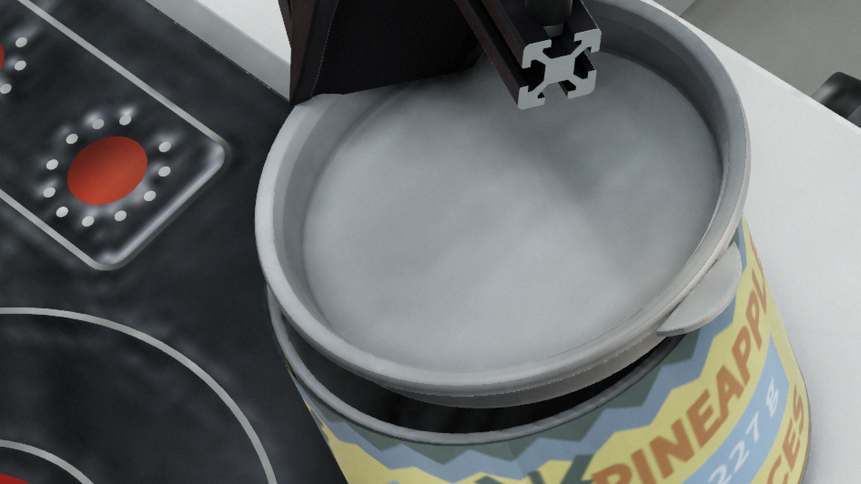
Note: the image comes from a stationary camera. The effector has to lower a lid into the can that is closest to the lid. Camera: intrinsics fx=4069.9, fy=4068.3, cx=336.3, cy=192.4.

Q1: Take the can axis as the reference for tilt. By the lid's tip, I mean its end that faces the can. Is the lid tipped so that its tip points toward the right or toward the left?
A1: Its tip points toward the left.
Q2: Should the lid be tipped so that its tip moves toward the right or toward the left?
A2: Its tip should move toward the right.
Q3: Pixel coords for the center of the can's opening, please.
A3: x=493, y=240
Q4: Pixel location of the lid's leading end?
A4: x=515, y=222
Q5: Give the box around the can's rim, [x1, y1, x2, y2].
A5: [277, 58, 715, 432]
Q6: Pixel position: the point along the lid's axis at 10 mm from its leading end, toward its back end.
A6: x=497, y=176
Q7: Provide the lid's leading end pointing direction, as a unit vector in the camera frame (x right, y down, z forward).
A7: [0.26, 0.60, 0.76]
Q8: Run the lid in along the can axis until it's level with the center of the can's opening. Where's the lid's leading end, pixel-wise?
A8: x=520, y=234
